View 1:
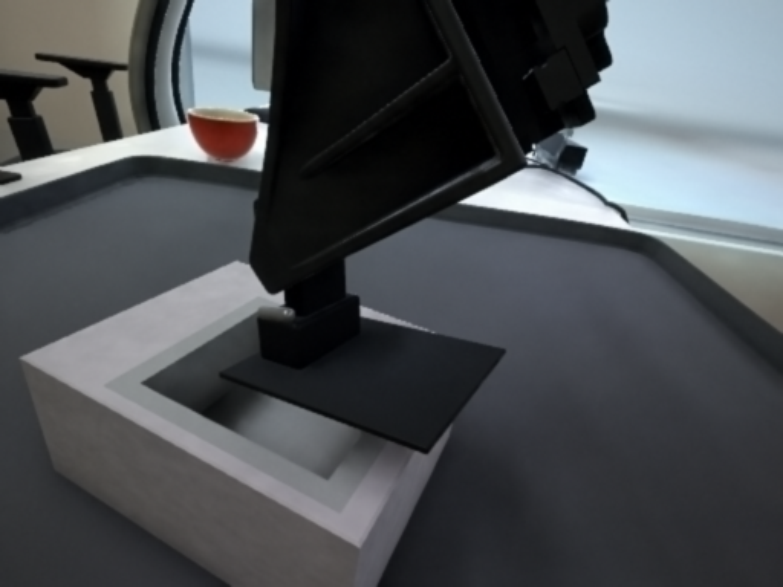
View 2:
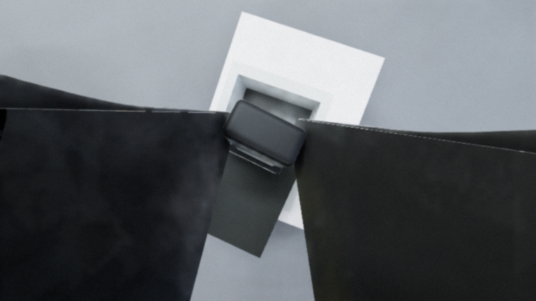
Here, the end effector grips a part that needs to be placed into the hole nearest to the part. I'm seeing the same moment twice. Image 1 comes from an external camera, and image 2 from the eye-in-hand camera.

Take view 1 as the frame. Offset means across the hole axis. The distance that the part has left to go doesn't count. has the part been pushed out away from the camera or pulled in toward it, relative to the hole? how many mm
pulled in toward the camera, 15.4 mm

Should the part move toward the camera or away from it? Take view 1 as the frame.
away

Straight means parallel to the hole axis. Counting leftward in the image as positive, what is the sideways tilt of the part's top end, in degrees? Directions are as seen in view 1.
7°

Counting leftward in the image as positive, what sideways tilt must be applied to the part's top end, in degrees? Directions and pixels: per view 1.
-7°

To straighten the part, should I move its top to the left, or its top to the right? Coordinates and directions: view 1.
Top to the right

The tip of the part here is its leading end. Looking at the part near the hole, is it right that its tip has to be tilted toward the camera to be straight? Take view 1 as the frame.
No

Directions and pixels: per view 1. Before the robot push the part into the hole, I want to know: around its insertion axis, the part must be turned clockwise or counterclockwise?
Counterclockwise

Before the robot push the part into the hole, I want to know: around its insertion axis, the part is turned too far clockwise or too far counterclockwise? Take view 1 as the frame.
Too far clockwise

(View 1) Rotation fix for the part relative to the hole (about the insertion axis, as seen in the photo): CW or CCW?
CCW

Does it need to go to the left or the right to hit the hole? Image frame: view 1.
left

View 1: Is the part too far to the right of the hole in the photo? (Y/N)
Y
